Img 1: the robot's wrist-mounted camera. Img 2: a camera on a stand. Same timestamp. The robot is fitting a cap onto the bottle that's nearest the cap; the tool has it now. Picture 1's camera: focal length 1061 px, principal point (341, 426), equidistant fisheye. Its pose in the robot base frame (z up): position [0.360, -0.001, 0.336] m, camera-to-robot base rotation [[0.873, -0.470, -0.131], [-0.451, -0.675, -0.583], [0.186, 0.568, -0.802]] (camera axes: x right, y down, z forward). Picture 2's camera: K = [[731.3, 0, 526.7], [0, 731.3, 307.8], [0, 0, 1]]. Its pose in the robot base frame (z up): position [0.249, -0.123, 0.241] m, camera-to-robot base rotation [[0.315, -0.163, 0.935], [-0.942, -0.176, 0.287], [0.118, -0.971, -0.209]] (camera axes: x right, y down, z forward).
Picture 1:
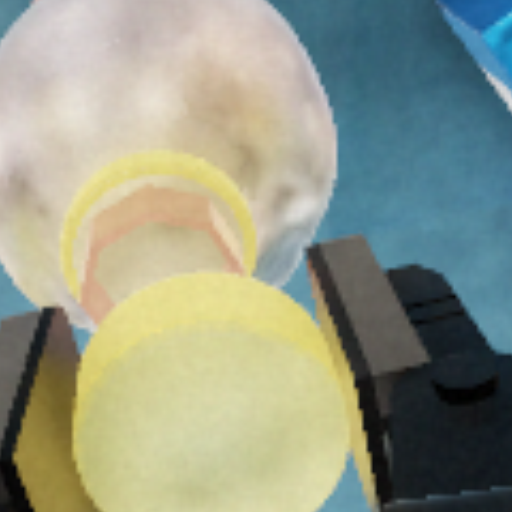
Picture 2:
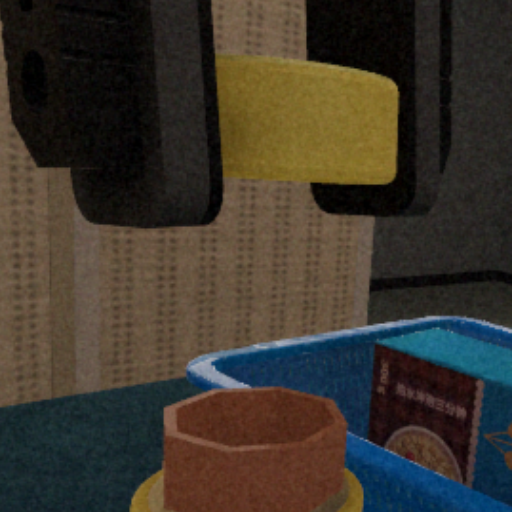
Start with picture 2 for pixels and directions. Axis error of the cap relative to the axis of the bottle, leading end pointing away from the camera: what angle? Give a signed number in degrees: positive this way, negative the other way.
-2.5
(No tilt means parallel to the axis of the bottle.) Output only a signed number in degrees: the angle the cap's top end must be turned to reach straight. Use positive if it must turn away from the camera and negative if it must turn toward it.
-2.5
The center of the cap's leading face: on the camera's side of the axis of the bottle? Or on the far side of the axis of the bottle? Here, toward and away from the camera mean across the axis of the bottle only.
far side
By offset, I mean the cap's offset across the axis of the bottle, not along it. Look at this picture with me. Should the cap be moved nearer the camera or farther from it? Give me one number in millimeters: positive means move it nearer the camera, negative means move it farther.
+5 mm
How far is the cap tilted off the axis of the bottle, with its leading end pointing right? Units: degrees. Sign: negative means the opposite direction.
+2.4
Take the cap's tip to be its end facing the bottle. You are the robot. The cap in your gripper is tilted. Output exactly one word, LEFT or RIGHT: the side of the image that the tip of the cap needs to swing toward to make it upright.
LEFT
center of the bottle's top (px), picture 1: (161, 288)
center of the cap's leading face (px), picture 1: (205, 385)
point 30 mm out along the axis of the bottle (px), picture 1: (173, 405)
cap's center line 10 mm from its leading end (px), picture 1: (211, 431)
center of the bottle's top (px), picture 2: (256, 415)
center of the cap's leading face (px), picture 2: (283, 177)
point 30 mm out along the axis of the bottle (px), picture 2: (266, 193)
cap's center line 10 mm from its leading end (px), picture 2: (284, 100)
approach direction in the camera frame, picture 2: [-0.12, 0.97, 0.21]
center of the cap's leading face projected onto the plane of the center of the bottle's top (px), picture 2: (273, 402)
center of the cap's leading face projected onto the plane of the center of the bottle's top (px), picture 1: (188, 263)
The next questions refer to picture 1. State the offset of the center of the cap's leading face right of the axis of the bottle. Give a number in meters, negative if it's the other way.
+0.004
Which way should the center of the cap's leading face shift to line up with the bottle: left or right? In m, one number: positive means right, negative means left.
-0.004
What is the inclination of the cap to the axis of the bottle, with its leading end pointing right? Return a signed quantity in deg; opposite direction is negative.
+1.0
